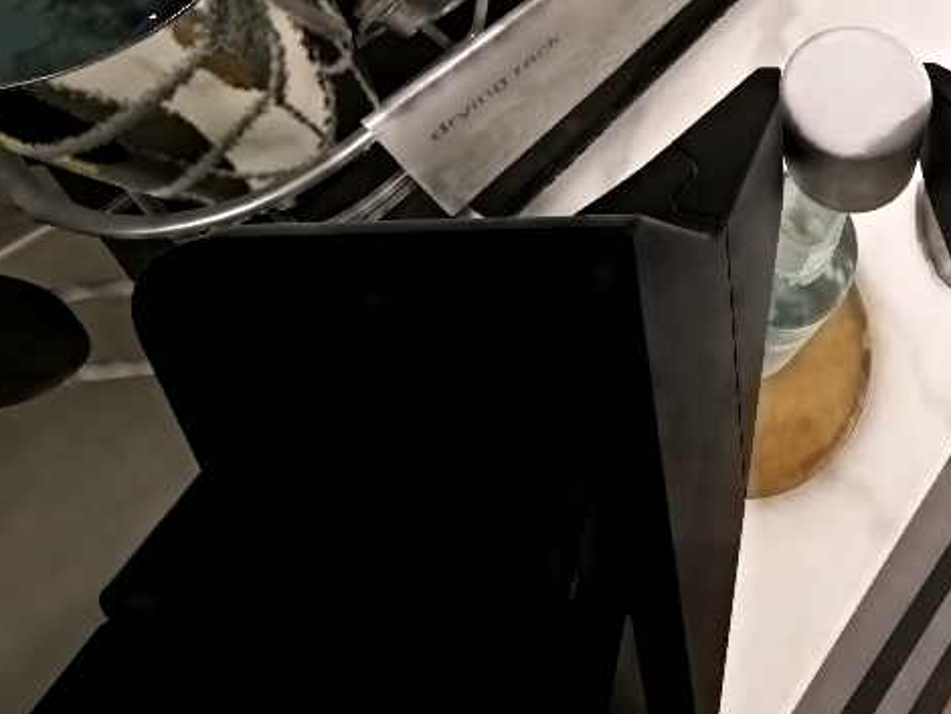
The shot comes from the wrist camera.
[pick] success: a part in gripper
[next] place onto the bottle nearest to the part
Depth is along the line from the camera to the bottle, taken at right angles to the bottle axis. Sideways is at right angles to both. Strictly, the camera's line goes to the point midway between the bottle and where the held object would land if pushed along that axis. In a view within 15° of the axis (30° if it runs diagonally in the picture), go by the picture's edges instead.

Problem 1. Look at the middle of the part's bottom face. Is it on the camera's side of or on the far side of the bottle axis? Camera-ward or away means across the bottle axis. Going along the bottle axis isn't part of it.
far side
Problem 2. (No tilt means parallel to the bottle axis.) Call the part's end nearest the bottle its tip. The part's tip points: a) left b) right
b
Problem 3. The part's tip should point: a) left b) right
a
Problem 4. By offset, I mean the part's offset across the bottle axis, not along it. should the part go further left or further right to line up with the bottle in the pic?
further left
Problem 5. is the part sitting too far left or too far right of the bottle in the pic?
too far right
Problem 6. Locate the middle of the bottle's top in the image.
(807, 211)
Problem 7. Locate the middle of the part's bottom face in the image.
(849, 147)
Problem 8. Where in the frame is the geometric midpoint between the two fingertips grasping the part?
(835, 95)
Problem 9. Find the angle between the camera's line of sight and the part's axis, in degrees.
24.6 degrees
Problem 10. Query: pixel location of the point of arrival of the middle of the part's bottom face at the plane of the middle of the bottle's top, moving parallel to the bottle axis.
(815, 210)
